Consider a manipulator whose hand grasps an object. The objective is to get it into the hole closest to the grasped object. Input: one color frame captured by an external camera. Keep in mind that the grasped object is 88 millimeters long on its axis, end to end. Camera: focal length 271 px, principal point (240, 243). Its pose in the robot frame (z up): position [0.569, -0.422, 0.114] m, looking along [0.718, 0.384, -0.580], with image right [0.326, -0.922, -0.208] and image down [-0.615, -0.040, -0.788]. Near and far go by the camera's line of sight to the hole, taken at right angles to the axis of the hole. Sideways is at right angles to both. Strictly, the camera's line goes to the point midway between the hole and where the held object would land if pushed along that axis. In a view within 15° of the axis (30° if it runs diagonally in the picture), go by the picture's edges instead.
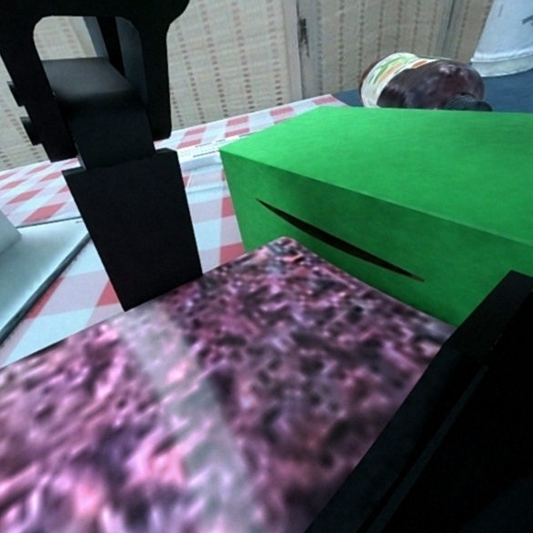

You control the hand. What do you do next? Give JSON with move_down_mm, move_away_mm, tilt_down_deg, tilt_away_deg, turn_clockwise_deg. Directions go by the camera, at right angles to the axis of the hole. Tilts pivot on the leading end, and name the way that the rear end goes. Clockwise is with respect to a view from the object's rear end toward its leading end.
{"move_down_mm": -17.4, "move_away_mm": 7.4, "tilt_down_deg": 3, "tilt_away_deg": 8, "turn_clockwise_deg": 0}

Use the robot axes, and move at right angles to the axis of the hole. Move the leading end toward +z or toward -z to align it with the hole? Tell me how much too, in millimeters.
+z, 4.8 mm

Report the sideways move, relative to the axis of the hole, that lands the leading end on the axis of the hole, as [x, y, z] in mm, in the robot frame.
[11.1, 14.5, 4.8]

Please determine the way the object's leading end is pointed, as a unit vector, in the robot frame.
[0.81, -0.57, -0.14]

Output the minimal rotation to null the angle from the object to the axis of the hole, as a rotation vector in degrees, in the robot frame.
[-5, -6, -2]
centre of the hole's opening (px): (316, 233)
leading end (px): (361, 278)
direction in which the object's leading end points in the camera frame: [0.82, -0.37, 0.44]
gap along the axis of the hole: 2.6 mm
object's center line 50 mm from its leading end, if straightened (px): (195, 405)
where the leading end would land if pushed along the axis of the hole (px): (368, 273)
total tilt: 8 deg
